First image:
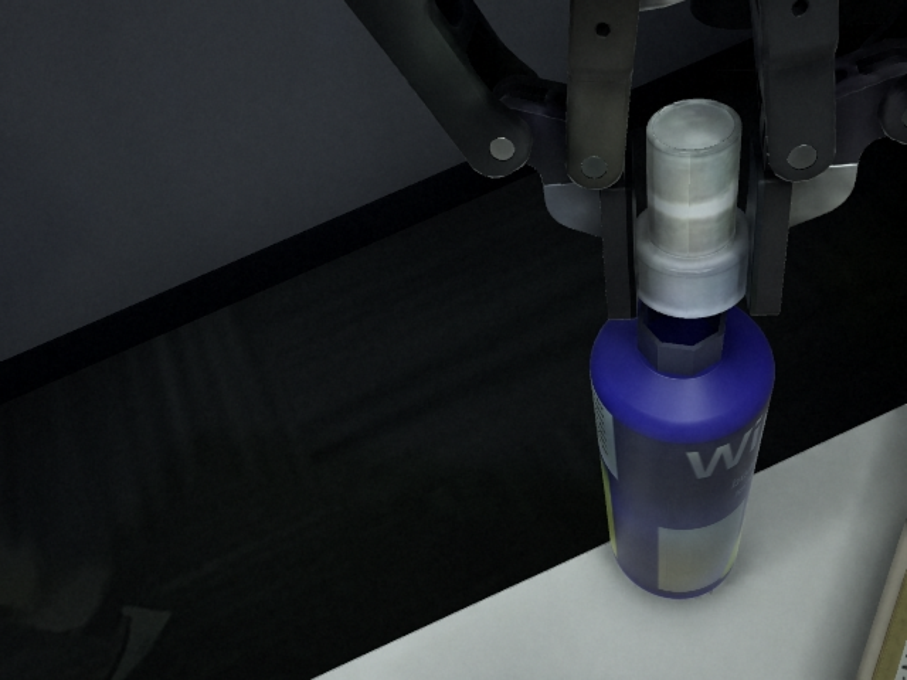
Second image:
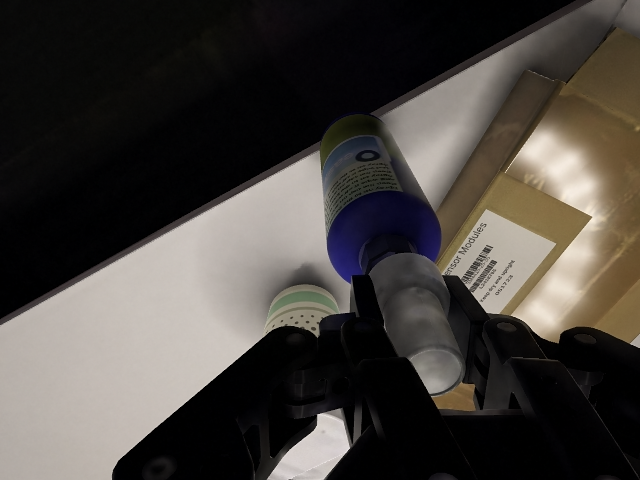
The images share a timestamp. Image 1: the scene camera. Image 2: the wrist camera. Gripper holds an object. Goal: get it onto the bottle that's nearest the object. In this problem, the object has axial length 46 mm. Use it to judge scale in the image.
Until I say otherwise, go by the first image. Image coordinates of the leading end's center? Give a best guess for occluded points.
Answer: [689, 275]
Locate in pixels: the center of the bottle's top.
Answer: [682, 314]
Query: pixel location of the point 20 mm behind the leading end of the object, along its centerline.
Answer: [691, 215]
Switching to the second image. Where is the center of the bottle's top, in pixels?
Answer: [393, 273]
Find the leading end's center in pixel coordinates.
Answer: [403, 286]
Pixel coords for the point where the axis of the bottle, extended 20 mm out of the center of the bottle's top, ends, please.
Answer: [402, 304]
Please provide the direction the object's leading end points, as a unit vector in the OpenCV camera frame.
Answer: [-0.01, -0.44, 0.90]
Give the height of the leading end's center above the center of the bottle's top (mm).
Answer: 12.7
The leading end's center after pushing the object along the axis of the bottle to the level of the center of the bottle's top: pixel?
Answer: [397, 267]
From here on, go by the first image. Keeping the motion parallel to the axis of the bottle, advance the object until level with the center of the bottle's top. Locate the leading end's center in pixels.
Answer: [687, 306]
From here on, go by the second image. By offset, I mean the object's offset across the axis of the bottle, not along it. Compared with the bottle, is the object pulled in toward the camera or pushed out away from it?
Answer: Pulled in
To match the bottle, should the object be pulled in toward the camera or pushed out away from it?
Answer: Pushed out
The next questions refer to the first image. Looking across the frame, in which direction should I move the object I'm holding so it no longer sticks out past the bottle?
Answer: To the left.
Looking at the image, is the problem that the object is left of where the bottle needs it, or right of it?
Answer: It's right of it.
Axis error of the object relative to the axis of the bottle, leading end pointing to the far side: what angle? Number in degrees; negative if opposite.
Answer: -4
